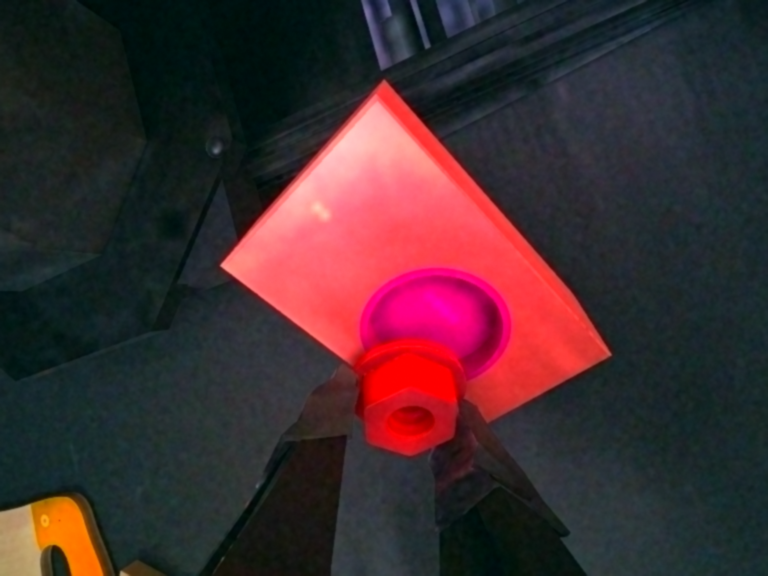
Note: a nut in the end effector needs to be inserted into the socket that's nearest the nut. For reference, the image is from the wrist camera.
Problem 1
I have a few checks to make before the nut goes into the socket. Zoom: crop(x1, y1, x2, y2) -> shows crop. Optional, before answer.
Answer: crop(240, 150, 580, 490)
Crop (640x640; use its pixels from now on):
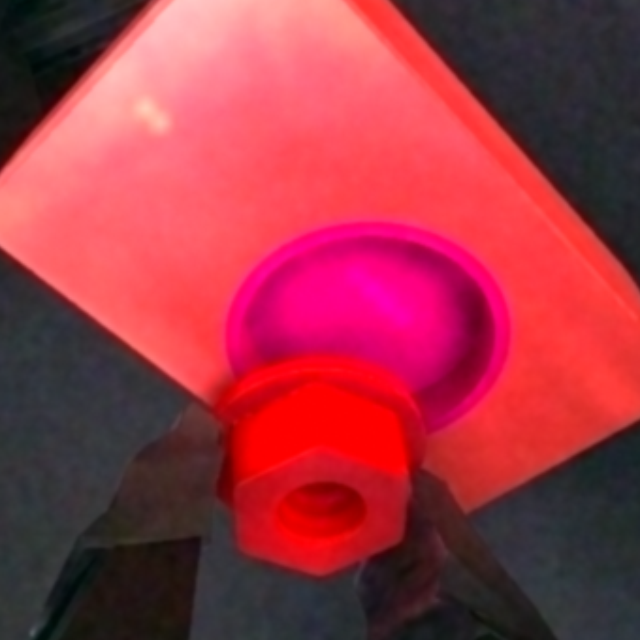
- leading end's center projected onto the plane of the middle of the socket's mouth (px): (312, 415)
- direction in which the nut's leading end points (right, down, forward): [-0.05, -0.52, 0.85]
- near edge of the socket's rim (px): (364, 235)
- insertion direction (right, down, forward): [0.05, -0.53, 0.85]
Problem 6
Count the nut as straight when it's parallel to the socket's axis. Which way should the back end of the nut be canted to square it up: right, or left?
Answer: It should be canted left.
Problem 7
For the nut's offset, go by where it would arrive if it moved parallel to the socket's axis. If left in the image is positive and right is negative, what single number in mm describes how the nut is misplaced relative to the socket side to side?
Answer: +8.6 mm
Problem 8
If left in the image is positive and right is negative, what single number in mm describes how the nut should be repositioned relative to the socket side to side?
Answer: -8.6 mm
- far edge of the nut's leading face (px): (316, 517)
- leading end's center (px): (312, 443)
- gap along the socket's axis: 6.1 mm
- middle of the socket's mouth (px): (365, 345)
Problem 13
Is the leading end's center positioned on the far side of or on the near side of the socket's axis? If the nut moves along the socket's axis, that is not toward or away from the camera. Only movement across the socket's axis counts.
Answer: far side
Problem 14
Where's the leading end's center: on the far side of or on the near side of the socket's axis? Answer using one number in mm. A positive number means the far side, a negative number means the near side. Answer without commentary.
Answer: 14.1
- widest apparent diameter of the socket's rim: 255 px
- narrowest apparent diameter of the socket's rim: 200 px
